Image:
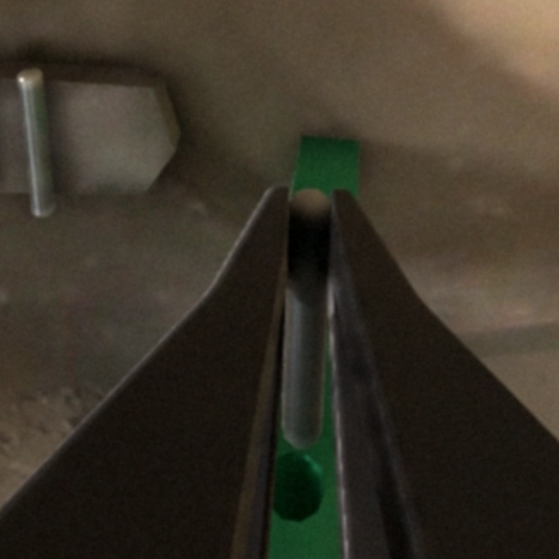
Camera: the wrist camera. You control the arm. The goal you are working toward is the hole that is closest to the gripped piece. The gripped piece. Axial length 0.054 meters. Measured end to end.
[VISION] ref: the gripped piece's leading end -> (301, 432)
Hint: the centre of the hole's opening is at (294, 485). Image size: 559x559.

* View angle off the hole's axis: 31 degrees
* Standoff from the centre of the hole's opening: 9.5 mm
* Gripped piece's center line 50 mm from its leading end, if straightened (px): (312, 216)
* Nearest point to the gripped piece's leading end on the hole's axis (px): (296, 450)
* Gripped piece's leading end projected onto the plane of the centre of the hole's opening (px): (300, 467)
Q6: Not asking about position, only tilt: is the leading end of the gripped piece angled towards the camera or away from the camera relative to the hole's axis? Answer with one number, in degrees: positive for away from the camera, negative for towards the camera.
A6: 1
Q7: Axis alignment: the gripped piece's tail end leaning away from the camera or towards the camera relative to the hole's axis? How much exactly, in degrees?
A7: Towards, 1 degree
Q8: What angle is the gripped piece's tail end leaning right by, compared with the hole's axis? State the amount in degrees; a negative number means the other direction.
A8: 0
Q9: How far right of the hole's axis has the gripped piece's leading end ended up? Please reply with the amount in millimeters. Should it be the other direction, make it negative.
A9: 0.9
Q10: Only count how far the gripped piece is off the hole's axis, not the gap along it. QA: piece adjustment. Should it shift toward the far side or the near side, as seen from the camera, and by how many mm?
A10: Near side, 3.1 mm
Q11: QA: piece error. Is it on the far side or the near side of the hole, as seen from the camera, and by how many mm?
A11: Far side, 3.1 mm
